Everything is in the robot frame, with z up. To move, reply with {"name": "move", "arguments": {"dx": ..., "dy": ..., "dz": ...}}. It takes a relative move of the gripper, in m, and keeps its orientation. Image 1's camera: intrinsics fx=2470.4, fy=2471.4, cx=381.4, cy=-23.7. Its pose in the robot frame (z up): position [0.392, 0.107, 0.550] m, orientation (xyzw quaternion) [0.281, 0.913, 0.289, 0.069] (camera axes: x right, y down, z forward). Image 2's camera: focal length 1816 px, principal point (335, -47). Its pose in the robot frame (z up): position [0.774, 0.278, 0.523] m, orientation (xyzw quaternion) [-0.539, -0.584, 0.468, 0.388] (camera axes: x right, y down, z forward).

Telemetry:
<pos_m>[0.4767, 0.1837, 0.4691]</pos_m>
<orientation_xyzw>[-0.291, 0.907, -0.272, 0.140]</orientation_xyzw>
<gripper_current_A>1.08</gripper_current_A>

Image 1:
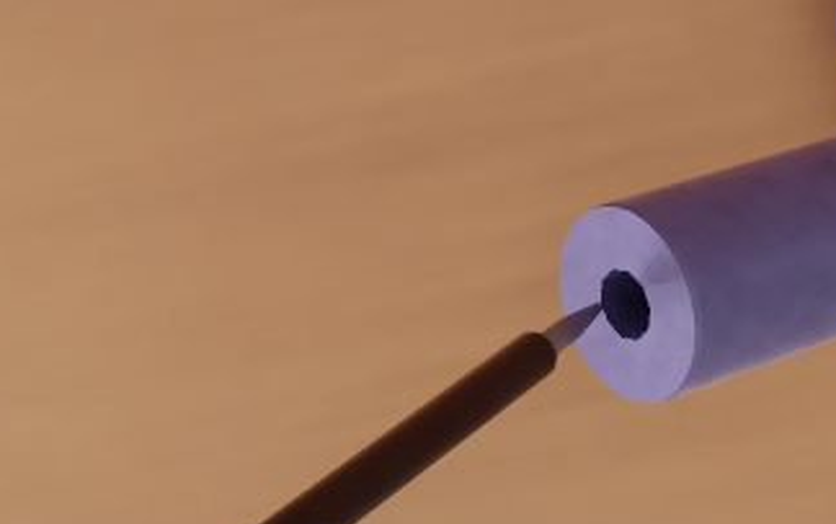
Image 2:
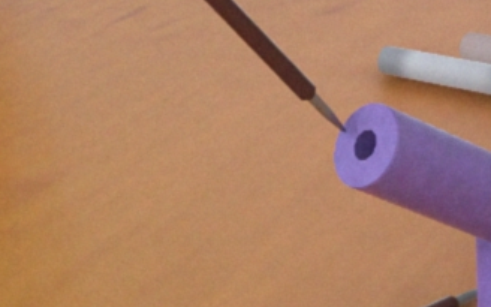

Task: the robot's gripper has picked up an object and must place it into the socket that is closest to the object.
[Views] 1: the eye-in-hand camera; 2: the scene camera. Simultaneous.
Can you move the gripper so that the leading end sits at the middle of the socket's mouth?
{"name": "move", "arguments": {"dx": -0.0006, "dy": 0.0035, "dz": -0.0028}}
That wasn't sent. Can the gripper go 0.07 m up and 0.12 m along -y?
{"name": "move", "arguments": {"dx": 0.0000, "dy": -0.1200, "dz": 0.0700}}
